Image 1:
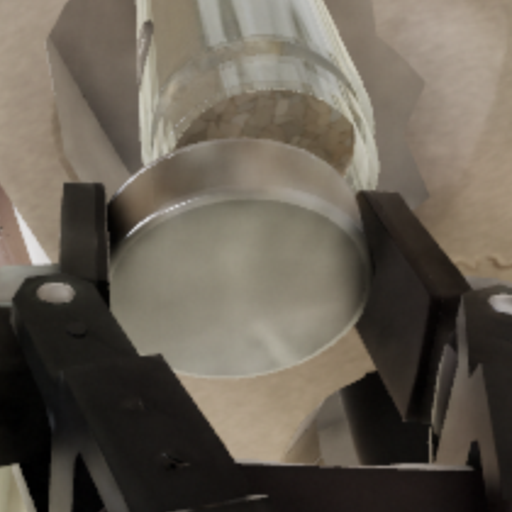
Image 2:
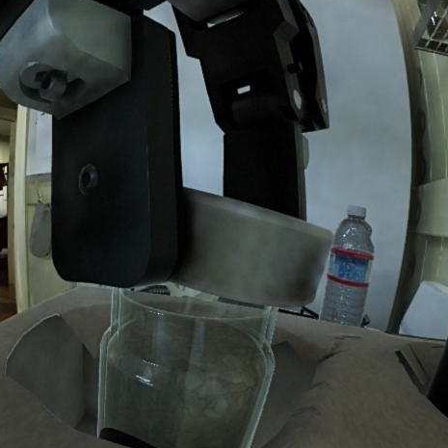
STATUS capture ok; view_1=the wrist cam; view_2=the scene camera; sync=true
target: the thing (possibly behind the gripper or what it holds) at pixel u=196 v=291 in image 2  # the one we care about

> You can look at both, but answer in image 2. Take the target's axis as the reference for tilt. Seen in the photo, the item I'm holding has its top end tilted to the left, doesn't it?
No

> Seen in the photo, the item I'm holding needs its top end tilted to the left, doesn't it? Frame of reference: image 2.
Yes

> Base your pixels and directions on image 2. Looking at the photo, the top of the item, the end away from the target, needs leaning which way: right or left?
left

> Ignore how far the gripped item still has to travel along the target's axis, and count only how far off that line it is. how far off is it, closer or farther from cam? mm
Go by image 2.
closer, 9.4 mm

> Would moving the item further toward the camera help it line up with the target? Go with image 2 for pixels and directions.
No

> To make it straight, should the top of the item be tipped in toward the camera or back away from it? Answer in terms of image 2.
It should be tipped 3 degrees back away from the camera.

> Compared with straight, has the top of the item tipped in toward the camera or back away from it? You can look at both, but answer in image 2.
It has tipped 3 degrees in toward the camera.

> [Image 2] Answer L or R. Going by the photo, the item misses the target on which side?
R
